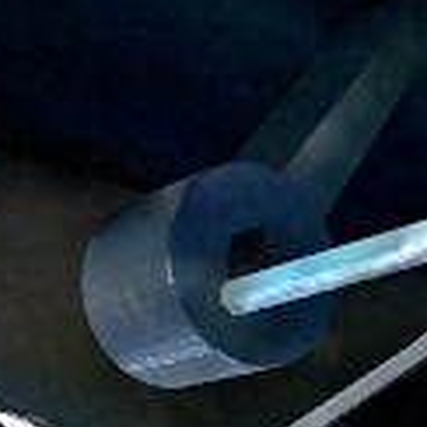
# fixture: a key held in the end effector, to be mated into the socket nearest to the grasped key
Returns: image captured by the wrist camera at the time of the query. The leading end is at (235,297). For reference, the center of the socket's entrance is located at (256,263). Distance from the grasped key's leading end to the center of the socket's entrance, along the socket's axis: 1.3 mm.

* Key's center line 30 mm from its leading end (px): (378,255)
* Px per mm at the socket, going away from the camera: 5.4
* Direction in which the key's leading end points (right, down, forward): [-0.53, 0.17, 0.83]
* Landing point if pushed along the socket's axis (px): (230,298)

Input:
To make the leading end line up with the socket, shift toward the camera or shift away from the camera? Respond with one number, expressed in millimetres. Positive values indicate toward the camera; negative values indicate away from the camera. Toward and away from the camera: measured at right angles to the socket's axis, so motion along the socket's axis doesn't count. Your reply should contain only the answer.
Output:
-6.4

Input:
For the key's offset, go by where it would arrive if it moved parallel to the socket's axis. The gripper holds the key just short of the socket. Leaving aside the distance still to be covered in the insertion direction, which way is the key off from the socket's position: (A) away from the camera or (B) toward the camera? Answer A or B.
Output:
B

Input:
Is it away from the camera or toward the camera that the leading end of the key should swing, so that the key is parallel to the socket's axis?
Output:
Away
